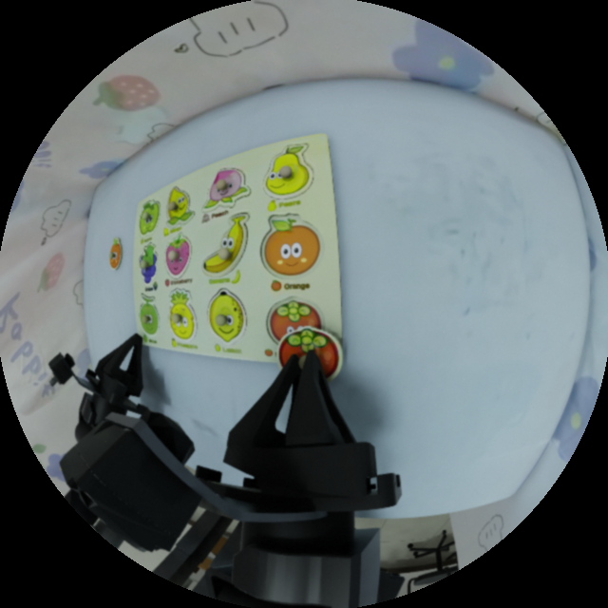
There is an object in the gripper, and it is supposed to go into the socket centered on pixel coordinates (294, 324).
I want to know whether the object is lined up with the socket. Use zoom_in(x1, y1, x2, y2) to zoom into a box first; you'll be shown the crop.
zoom_in(230, 230, 410, 410)
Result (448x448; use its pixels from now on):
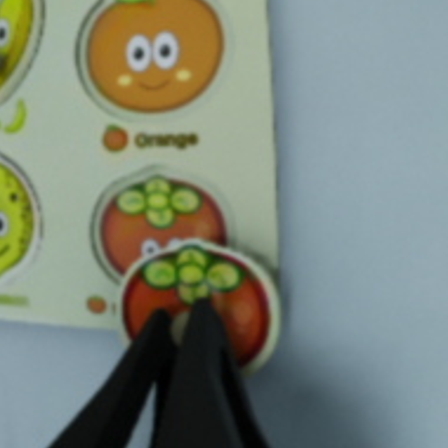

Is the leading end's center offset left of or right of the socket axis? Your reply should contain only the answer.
right

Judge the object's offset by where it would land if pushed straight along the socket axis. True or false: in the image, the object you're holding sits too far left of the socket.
False
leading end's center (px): (196, 313)
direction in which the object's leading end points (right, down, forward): [0.33, 0.03, 0.94]
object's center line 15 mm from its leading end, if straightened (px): (184, 329)
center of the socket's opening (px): (160, 235)

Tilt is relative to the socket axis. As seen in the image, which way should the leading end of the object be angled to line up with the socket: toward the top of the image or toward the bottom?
top
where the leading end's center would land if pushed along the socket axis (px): (210, 294)
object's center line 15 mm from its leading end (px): (180, 324)

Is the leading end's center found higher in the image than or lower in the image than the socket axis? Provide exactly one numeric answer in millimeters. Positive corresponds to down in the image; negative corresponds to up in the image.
20

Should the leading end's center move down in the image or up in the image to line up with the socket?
up

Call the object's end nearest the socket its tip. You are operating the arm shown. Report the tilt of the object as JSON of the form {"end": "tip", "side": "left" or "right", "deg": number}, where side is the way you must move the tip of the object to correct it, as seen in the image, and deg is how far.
{"end": "tip", "side": "left", "deg": 4}

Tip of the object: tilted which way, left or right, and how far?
4° to the right
